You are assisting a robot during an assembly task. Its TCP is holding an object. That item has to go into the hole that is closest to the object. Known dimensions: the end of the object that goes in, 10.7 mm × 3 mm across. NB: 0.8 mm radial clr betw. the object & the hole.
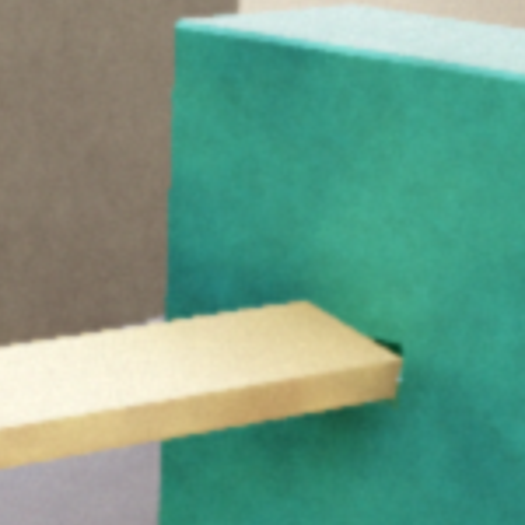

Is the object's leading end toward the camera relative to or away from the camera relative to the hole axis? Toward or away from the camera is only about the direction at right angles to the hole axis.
Toward

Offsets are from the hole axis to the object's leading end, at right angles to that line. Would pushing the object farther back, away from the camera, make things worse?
No

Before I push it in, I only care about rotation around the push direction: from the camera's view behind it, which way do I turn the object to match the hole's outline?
Counterclockwise

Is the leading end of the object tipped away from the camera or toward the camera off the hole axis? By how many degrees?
Toward, 1 deg

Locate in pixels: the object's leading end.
[353, 348]

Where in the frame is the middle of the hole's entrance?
[336, 362]

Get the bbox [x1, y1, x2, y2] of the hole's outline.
[273, 316, 402, 409]

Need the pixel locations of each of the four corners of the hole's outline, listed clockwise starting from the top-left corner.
[275, 316], [402, 344], [399, 409], [273, 380]

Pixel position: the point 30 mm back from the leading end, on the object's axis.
[42, 398]

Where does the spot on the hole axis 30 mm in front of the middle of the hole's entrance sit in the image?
[31, 415]

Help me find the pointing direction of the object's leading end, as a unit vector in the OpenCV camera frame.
[0.73, -0.11, 0.67]

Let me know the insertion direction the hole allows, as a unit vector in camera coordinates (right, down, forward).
[0.72, -0.11, 0.68]

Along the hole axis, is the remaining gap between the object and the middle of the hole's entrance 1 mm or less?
Yes

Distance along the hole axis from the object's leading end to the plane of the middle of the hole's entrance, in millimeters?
0.6 mm

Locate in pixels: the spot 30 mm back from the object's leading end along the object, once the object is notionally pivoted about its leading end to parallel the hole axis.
[46, 399]

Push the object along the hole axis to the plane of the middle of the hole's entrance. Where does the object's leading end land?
[358, 347]
